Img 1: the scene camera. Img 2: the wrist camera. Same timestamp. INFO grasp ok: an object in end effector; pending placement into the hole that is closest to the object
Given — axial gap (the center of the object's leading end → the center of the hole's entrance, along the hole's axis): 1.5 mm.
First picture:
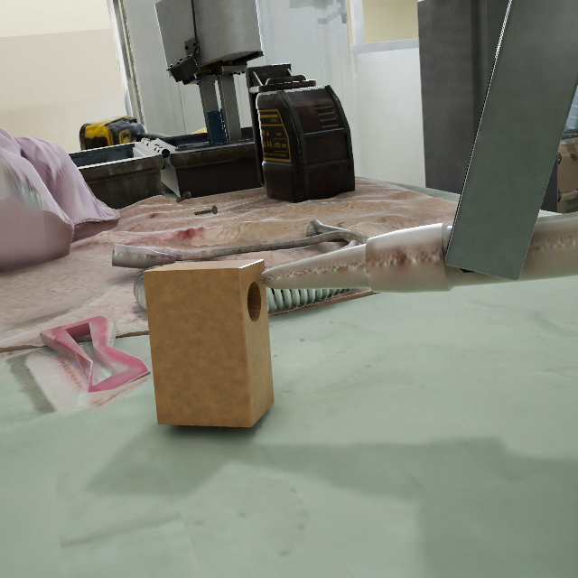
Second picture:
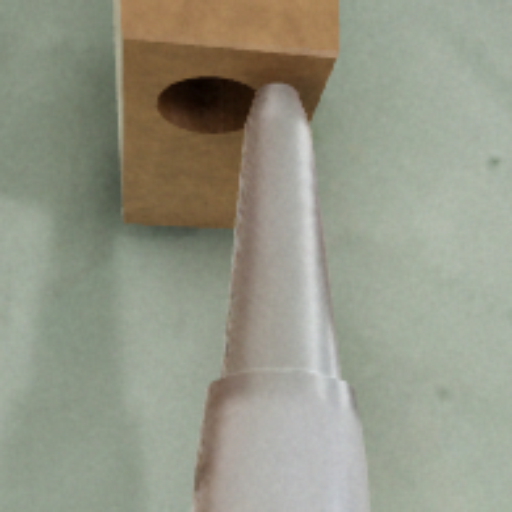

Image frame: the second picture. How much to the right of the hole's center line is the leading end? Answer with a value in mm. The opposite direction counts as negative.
8.0
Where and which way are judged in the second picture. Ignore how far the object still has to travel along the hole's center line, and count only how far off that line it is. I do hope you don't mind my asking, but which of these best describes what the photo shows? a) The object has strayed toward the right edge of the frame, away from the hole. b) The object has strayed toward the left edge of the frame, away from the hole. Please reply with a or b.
a
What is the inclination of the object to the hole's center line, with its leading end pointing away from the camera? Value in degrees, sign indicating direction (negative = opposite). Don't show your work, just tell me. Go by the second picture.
6
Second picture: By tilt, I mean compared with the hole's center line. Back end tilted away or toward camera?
toward
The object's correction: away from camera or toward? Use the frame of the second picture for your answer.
Away from the camera.
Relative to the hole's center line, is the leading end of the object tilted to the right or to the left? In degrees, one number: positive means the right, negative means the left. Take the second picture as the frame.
2
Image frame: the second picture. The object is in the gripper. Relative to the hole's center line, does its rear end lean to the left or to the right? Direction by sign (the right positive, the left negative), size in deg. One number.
-2
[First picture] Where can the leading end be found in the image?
[264, 279]
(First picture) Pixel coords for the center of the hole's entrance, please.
[254, 302]
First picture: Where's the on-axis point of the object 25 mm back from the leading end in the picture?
[339, 269]
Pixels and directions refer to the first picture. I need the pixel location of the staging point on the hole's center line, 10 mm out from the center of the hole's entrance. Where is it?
[285, 301]
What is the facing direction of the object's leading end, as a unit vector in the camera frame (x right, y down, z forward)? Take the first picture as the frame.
[-0.94, 0.12, 0.32]
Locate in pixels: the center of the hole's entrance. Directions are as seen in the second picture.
[211, 106]
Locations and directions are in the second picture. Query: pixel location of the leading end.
[276, 96]
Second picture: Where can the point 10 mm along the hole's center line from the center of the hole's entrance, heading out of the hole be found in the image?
[214, 191]
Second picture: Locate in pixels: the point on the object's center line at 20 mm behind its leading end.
[277, 263]
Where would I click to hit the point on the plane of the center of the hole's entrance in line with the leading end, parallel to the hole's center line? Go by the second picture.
[276, 83]
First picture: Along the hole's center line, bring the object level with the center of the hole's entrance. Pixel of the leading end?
[259, 279]
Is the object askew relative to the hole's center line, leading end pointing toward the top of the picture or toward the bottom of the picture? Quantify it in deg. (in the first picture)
5 degrees down
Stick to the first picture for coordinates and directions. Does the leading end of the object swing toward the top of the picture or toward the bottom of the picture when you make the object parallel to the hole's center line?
up
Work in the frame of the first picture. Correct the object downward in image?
Yes
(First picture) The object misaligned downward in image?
No
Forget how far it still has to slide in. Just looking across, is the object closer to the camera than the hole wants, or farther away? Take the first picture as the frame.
farther away
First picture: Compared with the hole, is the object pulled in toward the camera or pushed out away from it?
Pushed out
